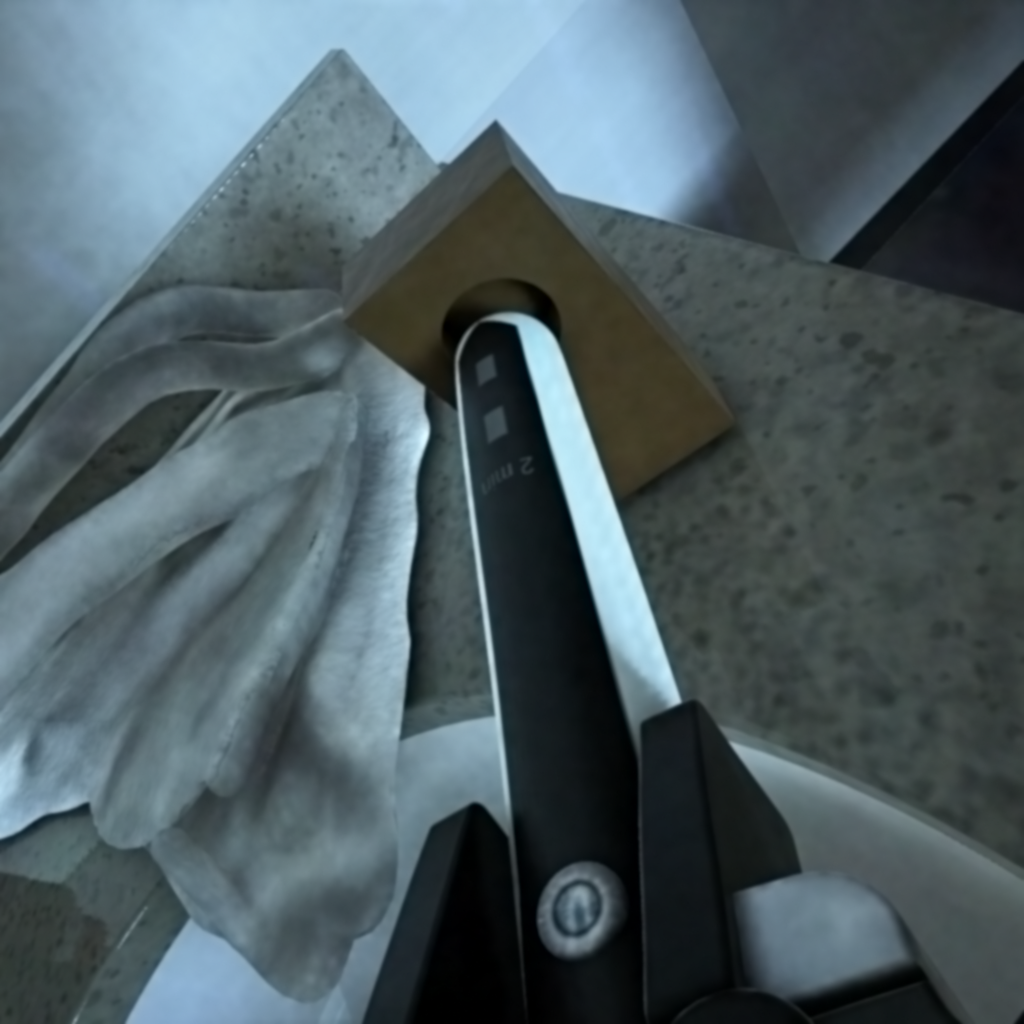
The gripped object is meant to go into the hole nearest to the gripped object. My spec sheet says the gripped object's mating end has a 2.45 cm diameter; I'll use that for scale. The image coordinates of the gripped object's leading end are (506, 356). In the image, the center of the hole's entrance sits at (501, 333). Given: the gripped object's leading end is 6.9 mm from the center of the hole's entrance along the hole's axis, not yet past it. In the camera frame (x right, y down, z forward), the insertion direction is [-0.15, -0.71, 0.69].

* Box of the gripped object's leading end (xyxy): [456, 309, 556, 399]
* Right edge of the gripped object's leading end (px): (556, 343)
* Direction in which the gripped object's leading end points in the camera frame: [-0.11, -0.65, 0.75]
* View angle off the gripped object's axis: 31°
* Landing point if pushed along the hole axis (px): (502, 339)
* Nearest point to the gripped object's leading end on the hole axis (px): (506, 350)
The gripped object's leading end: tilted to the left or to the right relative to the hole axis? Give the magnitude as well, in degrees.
Right, 1°
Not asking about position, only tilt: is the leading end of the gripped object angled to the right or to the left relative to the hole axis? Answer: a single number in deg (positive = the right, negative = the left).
1
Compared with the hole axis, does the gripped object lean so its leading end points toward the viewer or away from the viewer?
Away
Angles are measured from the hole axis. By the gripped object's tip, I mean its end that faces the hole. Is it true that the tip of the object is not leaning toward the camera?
Yes
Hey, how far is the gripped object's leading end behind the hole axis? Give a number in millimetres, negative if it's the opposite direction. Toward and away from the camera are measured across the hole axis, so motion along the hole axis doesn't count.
1.6
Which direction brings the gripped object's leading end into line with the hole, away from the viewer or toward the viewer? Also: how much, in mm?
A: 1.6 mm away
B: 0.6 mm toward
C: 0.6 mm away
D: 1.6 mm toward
D
